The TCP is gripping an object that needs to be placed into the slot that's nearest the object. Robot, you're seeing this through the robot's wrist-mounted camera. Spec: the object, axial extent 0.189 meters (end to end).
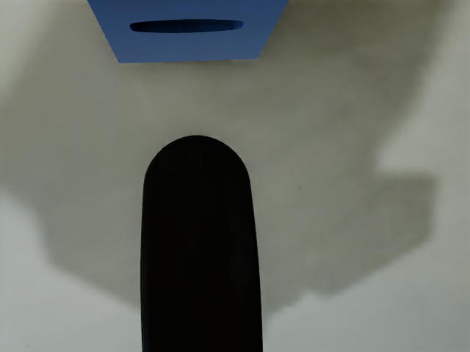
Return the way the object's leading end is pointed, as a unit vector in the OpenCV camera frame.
[-0.06, -0.92, 0.40]

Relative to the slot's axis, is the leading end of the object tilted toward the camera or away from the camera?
away

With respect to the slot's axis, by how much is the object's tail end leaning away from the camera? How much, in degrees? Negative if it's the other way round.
-21

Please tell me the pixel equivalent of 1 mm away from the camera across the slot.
2.3

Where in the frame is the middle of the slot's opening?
(187, 26)

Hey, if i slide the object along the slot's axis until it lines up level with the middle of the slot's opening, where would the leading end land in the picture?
(188, 26)

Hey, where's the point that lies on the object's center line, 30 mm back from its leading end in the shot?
(200, 300)

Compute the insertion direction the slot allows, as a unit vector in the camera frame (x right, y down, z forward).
[-0.08, -1.00, 0.04]

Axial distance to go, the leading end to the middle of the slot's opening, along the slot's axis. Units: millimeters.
21.9 mm

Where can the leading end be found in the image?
(196, 137)

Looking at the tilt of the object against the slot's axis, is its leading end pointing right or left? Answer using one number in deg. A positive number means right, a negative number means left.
3

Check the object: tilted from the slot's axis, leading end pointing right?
yes

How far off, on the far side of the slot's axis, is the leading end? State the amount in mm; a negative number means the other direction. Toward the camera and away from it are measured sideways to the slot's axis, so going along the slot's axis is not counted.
0.0
